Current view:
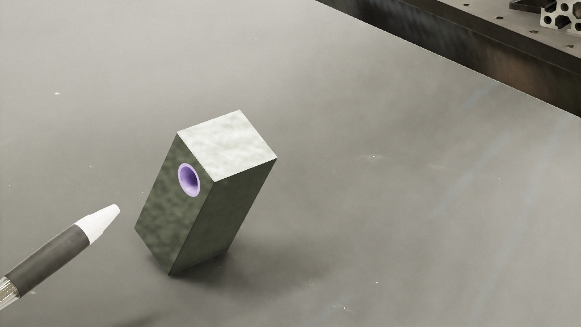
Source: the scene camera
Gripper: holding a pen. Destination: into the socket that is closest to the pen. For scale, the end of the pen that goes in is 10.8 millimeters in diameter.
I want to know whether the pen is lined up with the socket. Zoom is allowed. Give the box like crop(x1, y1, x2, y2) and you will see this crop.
crop(20, 127, 220, 327)
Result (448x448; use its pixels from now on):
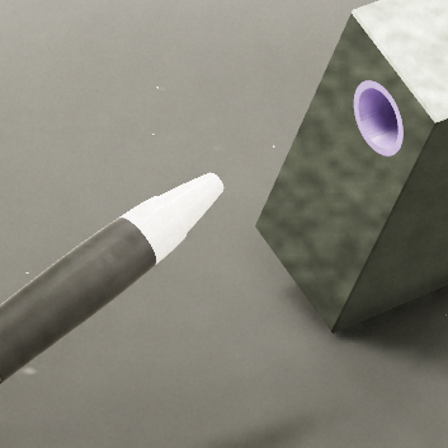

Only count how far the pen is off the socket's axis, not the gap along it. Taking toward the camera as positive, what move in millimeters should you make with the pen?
5.0 mm

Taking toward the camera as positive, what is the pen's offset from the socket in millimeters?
-5.0 mm

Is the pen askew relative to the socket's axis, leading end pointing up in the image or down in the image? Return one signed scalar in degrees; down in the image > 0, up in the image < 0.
-15

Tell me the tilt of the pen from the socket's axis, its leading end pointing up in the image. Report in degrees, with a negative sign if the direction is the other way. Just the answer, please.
15

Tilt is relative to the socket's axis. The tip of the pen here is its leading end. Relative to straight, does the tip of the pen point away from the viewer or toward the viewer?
toward

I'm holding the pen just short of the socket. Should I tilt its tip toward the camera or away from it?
Away from the camera.

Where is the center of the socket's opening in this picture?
(378, 118)

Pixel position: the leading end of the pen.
(216, 181)

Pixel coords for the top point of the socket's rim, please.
(366, 88)

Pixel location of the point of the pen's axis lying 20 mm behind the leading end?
(130, 246)

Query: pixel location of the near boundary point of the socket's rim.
(394, 112)

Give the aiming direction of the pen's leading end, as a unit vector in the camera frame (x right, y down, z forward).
[0.70, -0.55, 0.46]

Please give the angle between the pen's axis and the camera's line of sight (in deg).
69

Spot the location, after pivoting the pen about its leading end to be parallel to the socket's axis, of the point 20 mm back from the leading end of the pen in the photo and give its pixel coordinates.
(123, 217)

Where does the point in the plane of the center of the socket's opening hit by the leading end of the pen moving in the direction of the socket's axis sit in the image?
(364, 124)
